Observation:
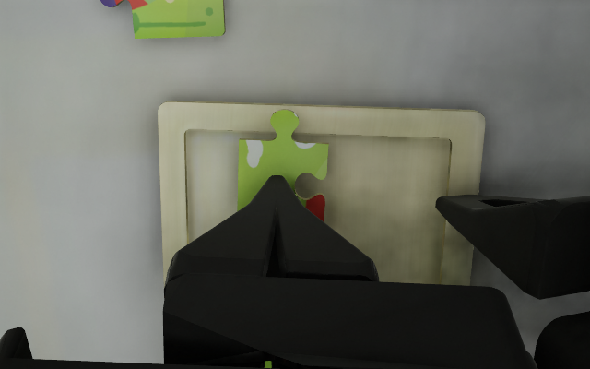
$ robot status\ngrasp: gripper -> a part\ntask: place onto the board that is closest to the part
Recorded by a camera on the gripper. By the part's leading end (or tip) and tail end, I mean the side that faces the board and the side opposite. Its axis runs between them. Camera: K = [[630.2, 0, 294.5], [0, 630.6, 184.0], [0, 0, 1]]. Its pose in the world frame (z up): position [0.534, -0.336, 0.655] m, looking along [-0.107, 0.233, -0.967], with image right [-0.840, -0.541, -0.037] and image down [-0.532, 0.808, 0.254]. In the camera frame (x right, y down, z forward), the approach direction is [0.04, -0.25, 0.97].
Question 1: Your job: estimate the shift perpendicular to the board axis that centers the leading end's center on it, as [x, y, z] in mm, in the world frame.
[-23.9, 16.6, 0.0]
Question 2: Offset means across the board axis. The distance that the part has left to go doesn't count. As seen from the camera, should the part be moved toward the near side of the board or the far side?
far
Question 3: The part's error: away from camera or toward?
Toward the camera.
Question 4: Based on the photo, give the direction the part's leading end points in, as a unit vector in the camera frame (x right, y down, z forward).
[0.01, -0.26, 0.97]
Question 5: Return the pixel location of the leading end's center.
[282, 183]
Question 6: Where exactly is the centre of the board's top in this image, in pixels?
[315, 256]
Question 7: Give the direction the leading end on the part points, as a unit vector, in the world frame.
[0.02, 0.01, -1.00]
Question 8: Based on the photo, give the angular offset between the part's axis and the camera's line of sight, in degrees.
15 degrees
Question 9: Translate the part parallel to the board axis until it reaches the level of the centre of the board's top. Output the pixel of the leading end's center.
[282, 181]
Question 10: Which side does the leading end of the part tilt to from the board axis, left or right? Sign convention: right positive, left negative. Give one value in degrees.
-1
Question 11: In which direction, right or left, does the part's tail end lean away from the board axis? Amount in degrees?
right, 1 degree
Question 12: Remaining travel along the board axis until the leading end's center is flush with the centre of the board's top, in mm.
2.8 mm
